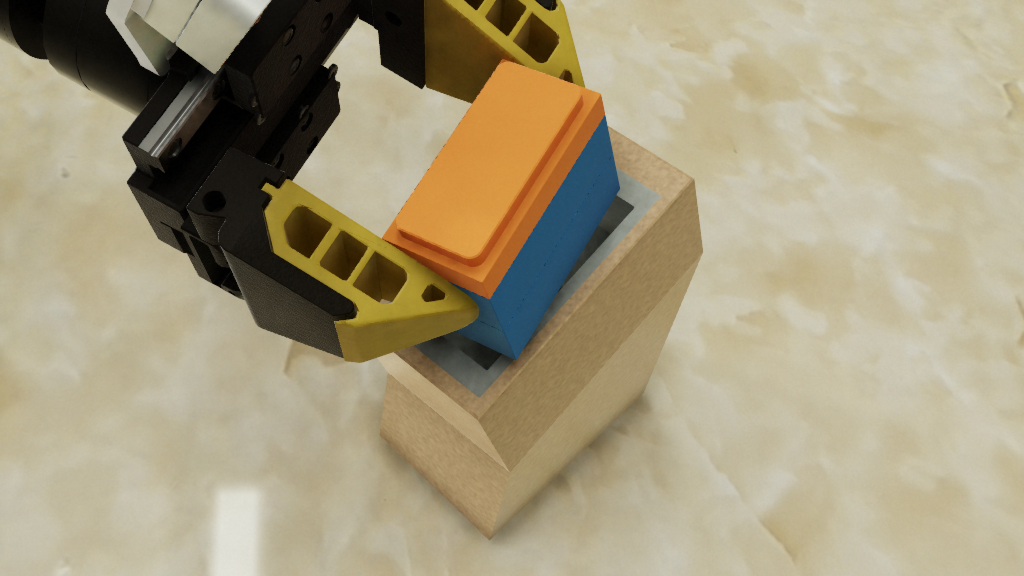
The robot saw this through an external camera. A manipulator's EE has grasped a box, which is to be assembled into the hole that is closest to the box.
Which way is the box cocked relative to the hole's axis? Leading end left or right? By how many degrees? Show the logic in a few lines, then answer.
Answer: Leading end at (524, 252)
50 mm back along its center line: (491, 160)
If it were straight, that would be at (489, 162)
The difference has a component of 2.4 px right
At about 3.77 px/mm, that's 2.4 / 3.77 = 0.6 mm
Its back end leans asin(0.6 / 50) = 1° that way, so its leading end points left
So: left, 1°

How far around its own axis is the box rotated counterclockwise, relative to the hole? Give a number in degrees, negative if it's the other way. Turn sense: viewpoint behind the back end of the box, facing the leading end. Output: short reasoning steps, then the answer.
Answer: Across its leading end, its midline runs from (470, 339) to (575, 171)
Matched to the hole, that would run from (453, 329) to (592, 179)
So it's rolled about 12° counterclockwise
So: 12

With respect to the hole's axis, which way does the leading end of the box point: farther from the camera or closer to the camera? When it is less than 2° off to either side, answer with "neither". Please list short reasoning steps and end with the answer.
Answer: Leading end at (524, 252)
50 mm back along its center line: (491, 160)
If it were straight, that would be at (489, 162)
The difference has a component of 0.7 px farther from the camera
At about 3.08 px/mm, that's 0.7 / 3.08 = 0.2 mm
Its back end leans asin(0.2 / 50) = 0° that way
So: neither

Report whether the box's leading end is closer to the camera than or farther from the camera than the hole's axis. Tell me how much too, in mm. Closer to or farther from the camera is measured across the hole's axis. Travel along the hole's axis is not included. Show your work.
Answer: Leading end at (524, 252), hole at (518, 256)
Gap along the axis ≈ 4.4 mm
Pushed straight in, it lands at (527, 259)
Its miss has a component of 6.7 px closer to the camera
Scale that way ≈ 2.81 px/mm
Offset = 6.7 / 2.81 = 2.4 mm
So: closer, 2.4 mm

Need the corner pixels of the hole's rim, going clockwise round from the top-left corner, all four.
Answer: (547, 150), (635, 207), (487, 370), (402, 304)

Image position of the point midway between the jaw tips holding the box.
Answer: (524, 216)
